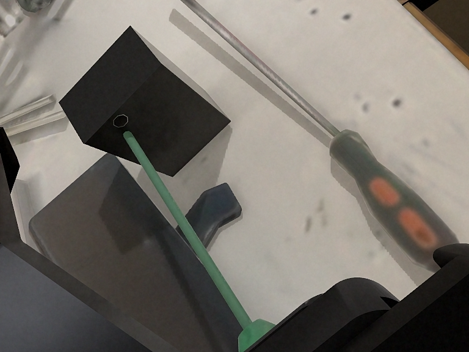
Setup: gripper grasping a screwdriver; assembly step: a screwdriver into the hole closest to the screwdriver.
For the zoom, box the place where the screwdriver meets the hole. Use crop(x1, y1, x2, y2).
crop(90, 90, 190, 190)
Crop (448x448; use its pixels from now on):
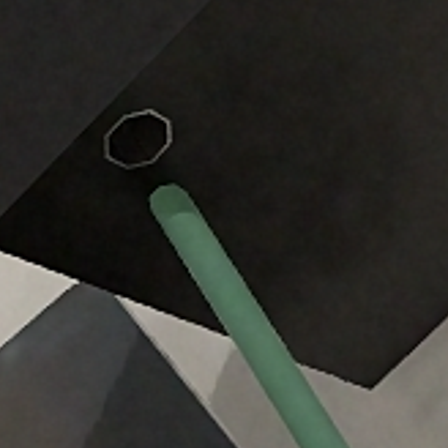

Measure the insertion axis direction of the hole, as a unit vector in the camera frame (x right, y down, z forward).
[-0.57, -0.72, 0.41]

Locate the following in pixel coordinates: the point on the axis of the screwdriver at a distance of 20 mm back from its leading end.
[231, 299]

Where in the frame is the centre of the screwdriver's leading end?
[168, 199]

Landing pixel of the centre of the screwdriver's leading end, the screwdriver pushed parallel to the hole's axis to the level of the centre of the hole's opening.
[161, 188]

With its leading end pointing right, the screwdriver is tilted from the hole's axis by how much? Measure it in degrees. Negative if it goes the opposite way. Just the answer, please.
+1

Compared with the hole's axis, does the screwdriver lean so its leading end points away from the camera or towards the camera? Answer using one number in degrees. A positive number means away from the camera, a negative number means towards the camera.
+11

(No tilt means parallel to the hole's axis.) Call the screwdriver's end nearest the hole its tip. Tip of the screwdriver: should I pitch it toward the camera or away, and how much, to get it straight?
Toward, 11°

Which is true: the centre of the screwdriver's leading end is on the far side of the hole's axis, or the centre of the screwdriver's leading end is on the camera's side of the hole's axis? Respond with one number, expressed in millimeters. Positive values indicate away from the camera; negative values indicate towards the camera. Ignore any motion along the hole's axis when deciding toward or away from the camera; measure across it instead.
+9.8

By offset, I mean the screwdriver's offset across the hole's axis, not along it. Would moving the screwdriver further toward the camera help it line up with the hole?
Yes

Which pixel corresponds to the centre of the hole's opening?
[139, 139]

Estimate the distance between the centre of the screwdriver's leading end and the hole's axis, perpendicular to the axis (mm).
9.8
